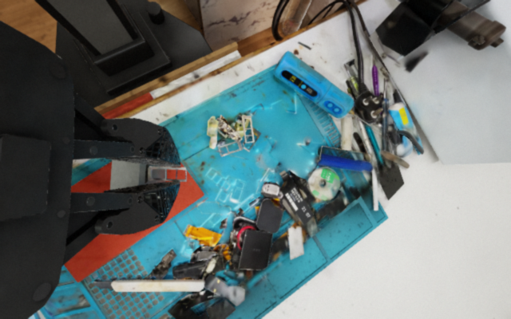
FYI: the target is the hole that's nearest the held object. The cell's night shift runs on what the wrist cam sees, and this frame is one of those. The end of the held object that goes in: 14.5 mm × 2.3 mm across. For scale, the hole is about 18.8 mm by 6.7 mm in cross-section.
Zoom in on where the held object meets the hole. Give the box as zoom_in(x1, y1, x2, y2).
zoom_in(120, 120, 220, 220)
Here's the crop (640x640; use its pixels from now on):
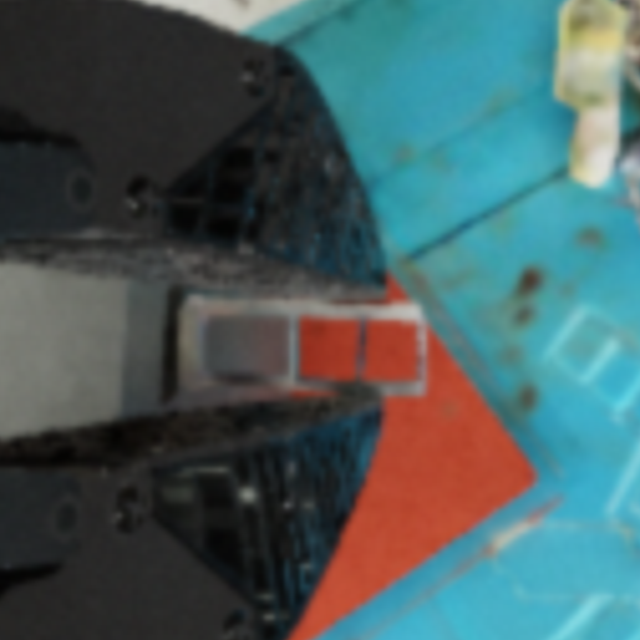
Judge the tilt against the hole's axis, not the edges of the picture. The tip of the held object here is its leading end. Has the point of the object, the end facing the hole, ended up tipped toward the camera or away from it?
Away from it
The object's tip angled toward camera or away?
away
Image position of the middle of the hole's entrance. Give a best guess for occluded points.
[172, 343]
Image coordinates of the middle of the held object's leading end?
[181, 341]
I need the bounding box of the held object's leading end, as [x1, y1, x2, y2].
[175, 297, 186, 387]
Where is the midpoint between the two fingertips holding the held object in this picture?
[356, 347]
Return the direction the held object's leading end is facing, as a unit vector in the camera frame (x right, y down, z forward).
[-1.00, -0.04, -0.07]
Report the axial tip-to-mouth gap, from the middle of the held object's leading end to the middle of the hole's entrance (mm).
2 mm
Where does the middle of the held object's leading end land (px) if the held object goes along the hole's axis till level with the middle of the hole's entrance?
[166, 341]
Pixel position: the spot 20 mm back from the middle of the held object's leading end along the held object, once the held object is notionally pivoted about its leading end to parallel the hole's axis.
[319, 347]
